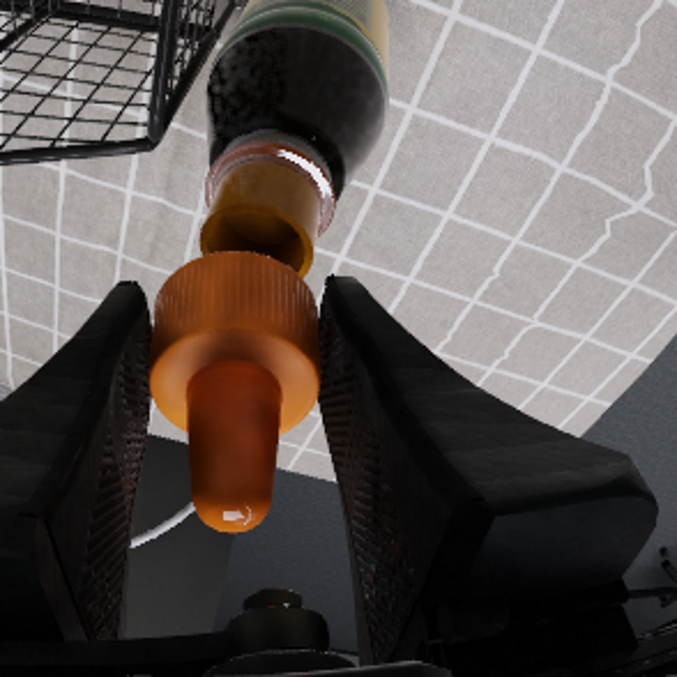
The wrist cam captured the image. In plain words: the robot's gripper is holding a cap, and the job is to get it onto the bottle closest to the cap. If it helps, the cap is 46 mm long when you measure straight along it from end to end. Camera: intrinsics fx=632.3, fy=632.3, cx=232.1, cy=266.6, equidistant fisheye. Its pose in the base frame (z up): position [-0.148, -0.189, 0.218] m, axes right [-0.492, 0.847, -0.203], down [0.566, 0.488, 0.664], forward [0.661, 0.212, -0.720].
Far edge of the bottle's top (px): [244, 289]
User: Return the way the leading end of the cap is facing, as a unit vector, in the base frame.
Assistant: [0.20, -0.09, -0.97]
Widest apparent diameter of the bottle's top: 116 px
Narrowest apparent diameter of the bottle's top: 86 px
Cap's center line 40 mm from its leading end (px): [230, 490]
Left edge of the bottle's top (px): [199, 234]
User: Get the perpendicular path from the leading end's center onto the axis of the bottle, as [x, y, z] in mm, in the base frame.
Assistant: [-0.3, 0.1, 0.0]
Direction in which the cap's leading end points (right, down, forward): [0.02, -0.58, 0.82]
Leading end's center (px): [235, 318]
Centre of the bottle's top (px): [255, 250]
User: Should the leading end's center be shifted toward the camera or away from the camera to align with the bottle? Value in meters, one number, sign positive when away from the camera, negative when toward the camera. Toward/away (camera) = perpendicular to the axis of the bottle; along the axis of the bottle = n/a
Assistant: -0.0002
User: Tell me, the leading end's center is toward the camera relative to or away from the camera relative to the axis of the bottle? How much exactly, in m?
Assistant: Away, 0.0002 m
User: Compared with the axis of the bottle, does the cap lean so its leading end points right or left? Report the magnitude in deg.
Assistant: Left, 9°
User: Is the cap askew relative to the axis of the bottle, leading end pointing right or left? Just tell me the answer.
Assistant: Left
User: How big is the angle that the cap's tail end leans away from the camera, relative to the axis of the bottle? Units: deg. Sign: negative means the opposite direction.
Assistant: -9
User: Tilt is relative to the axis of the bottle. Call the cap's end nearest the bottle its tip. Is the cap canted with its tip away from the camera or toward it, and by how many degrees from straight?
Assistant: Tip away from the camera, 9°
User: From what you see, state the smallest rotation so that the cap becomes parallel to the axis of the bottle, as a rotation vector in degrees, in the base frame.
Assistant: [5, 12, 0]
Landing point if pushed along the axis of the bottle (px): [254, 250]
